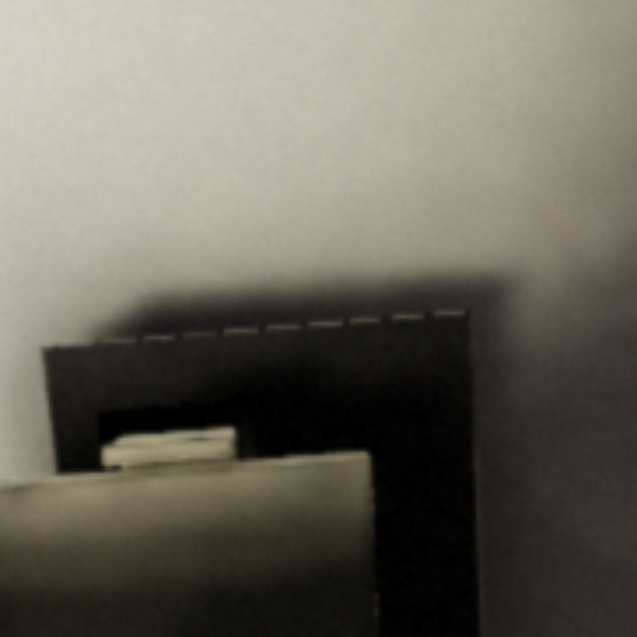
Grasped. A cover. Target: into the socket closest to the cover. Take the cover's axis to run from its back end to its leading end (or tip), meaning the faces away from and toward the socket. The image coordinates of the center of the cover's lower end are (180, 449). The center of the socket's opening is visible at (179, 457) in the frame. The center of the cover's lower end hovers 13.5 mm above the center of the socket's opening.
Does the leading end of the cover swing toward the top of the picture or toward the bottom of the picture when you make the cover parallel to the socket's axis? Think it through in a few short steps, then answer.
Leading end at (180, 449)
10 mm back along its center line: (172, 482)
If it were straight, that would be at (193, 457)
The difference has a component of 24.4 px toward the bottom of the picture
At about 13.61 px/mm, that's 24.4 / 13.61 = 1.8 mm
Its back end leans asin(1.8 / 10) = 10° that way, so its leading end points toward the top of the picture
Answer: down
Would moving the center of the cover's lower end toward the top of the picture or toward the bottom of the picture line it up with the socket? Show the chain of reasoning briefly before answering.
Leading end at (180, 449), socket at (179, 457)
Gap along the axis ≈ 13.5 mm
Pushed straight in, it lands at (166, 440)
Its miss has a component of 17.4 px toward the top of the picture
Scale that way ≈ 10.48 px/mm
Offset = 17.4 / 10.48 = 1.7 mm
Answer: down
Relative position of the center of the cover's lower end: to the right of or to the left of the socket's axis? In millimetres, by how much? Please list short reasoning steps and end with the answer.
Leading end at (180, 449), socket at (179, 457)
Gap along the axis ≈ 13.5 mm
Pushed straight in, it lands at (166, 440)
Its miss has a component of 12.8 px to the left
Scale that way ≈ 10.38 px/mm
Offset = 12.8 / 10.38 = 1.2 mm
Answer: left, 1.2 mm
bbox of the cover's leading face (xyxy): [121, 423, 238, 474]
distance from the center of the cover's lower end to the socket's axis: 2.1 mm
